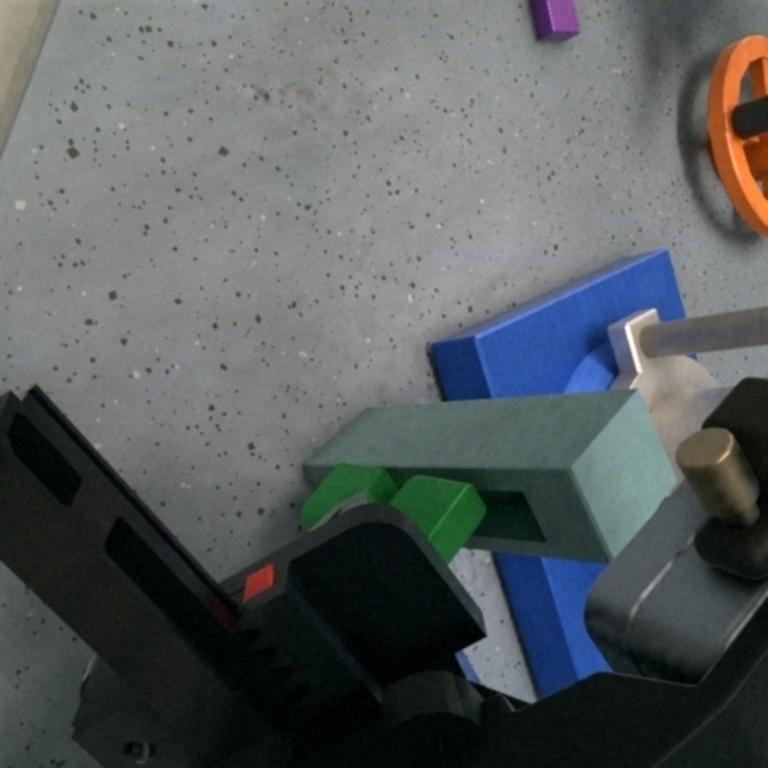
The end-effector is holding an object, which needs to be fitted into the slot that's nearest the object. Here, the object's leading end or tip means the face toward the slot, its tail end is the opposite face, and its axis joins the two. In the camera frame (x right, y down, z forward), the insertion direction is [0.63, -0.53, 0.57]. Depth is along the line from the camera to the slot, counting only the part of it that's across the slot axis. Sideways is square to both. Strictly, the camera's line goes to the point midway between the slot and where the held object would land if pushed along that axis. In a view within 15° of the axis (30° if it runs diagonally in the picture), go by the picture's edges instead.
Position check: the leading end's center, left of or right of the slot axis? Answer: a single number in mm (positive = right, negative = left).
-12.8
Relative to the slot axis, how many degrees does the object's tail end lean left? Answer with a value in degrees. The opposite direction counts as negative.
-6
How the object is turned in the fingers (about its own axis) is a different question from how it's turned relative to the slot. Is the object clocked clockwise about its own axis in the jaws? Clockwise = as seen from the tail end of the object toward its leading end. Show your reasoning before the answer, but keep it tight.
Across its leading end, its midline runs from [401, 468] to [419, 497]
Square in the fingers, that would run from [399, 468] to [421, 497]
So it's rolled about 6° clockwise
Final answer: Yes
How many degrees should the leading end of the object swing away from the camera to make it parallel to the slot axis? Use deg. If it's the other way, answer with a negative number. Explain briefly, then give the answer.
If it were straight, the object would be seen about 58° from end-on
It's seen about 66° from end-on
Its tail end leans 66 - 58 = 8° away from the camera, so its leading end points towards the camera
Final answer: 8
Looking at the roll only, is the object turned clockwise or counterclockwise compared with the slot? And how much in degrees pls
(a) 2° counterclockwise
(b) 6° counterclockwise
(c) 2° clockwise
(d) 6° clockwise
d
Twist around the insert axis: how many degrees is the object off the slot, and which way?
6°, clockwise
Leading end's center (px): [410, 483]
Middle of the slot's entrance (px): [454, 512]
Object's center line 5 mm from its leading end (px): [398, 497]
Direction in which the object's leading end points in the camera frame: [0.59, -0.66, 0.47]
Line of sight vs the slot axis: 58°
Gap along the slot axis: 2.4 mm
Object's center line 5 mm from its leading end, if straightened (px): [398, 495]
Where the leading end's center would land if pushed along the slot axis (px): [416, 477]
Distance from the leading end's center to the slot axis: 12.9 mm
